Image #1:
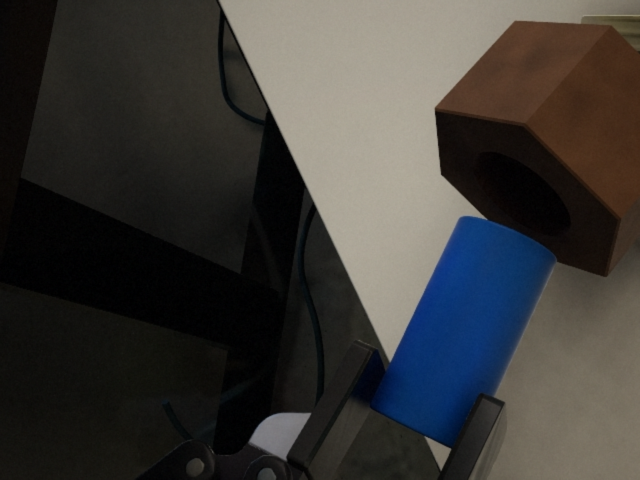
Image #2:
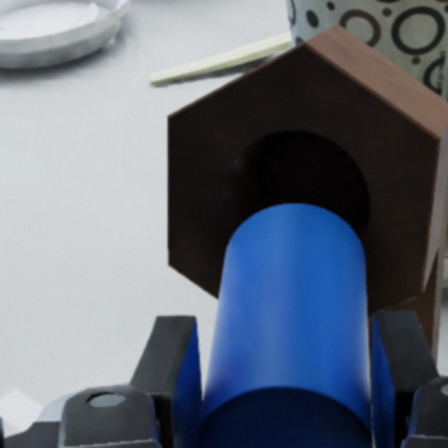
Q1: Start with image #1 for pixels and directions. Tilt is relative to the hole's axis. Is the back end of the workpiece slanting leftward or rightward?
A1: It slants rightward.
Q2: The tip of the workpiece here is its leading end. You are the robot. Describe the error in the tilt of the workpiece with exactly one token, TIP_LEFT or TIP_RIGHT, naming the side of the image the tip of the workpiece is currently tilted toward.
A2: TIP_LEFT
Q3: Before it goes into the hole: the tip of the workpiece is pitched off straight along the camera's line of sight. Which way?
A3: Toward the lens
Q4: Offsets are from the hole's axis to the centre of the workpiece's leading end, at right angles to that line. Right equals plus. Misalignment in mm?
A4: 5 mm
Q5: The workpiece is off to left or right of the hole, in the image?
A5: Right
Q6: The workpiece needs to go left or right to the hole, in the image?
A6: Left
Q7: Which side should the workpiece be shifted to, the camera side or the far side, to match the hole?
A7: The camera side, 9 mm.
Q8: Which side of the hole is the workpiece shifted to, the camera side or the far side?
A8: The far side, 9 mm.
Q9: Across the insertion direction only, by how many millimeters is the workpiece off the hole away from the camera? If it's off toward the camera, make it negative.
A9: +9 mm
